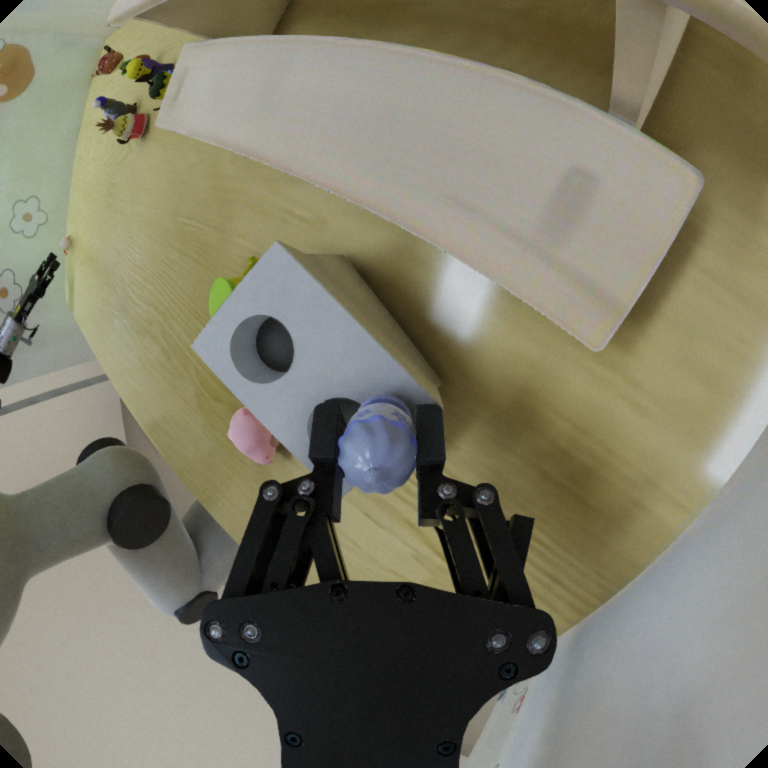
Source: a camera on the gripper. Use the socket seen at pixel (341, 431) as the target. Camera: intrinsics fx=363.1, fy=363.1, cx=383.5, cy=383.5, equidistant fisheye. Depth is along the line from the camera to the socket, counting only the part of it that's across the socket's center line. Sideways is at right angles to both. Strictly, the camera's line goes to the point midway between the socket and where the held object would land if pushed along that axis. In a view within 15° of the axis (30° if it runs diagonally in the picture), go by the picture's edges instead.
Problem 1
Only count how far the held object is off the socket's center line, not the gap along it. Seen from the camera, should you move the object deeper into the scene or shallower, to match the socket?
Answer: Deeper
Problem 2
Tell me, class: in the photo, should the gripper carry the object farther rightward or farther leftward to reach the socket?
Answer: It should carry it farther leftward.
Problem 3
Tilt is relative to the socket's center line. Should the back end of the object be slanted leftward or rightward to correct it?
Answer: It should be slanted leftward.
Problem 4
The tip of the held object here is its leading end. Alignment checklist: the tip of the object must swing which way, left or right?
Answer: right
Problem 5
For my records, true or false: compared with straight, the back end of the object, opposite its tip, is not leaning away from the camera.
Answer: False
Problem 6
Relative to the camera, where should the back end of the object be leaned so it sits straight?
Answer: Toward the camera
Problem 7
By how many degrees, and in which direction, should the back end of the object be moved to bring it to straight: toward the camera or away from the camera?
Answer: 3.4°, toward the camera
